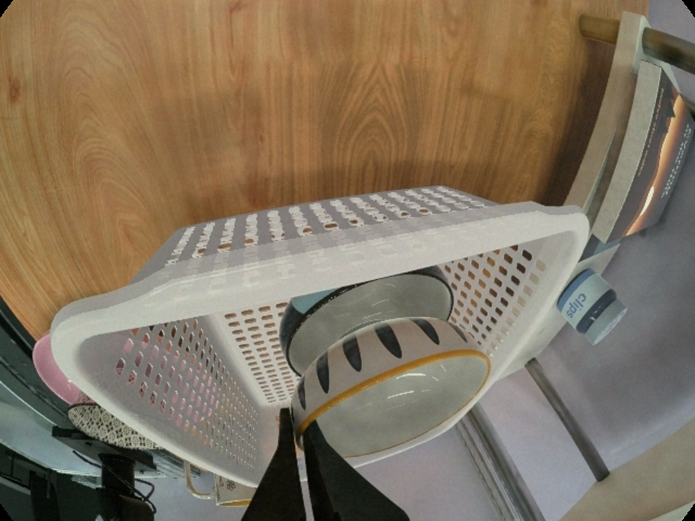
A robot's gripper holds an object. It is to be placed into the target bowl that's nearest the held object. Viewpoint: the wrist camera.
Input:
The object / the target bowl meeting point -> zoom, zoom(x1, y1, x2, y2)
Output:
zoom(180, 170, 500, 490)
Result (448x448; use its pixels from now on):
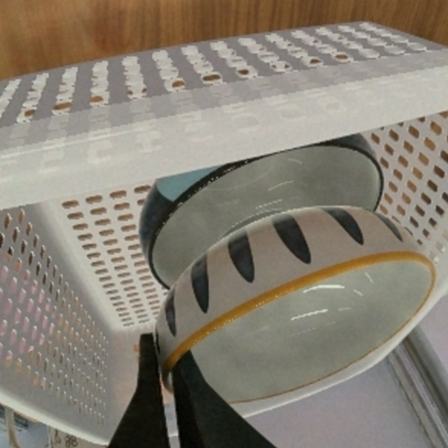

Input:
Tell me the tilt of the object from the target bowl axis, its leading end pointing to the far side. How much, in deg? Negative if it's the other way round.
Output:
4.5

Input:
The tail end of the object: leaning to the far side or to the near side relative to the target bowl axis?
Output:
near side

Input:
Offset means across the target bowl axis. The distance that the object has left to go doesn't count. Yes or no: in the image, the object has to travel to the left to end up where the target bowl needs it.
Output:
No
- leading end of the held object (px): (264, 247)
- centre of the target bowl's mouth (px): (274, 237)
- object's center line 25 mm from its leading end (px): (284, 292)
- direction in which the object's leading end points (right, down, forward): [-0.28, -0.56, 0.78]
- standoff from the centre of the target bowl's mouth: 3 mm
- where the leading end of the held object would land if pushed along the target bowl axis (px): (262, 242)
